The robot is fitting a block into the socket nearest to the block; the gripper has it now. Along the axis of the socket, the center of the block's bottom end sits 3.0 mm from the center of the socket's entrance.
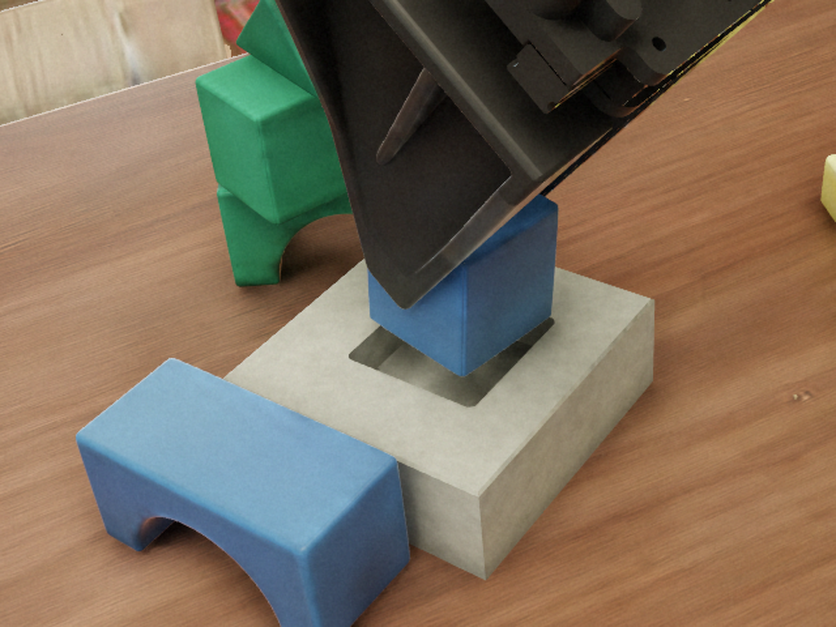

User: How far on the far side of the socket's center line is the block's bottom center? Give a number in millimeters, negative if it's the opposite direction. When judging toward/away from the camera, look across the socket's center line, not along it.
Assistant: +3
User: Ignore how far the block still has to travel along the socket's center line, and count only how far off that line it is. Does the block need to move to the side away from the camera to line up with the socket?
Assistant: No
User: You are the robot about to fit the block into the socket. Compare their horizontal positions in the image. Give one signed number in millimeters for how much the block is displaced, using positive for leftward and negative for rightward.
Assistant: -2 mm
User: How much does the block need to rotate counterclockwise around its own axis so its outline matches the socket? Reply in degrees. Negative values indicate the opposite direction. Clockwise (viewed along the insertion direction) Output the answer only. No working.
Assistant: +9
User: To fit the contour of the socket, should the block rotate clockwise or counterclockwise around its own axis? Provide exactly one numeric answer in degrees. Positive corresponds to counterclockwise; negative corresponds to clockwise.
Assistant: +9
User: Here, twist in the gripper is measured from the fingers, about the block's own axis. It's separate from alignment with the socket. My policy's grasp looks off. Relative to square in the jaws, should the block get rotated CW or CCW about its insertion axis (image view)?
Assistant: CCW
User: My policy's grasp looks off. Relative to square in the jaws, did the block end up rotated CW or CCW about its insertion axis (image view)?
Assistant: CW
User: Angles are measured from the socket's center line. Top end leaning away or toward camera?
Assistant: toward
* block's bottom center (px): (460, 317)
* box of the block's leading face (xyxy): [366, 259, 554, 381]
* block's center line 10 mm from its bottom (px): (460, 280)
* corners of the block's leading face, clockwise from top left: (366, 318), (458, 259), (554, 316), (462, 381)
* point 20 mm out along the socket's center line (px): (445, 263)
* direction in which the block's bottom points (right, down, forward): [0.01, 0.77, 0.64]
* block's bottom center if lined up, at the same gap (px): (451, 327)
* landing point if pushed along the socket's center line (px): (461, 328)
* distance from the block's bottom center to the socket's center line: 4 mm
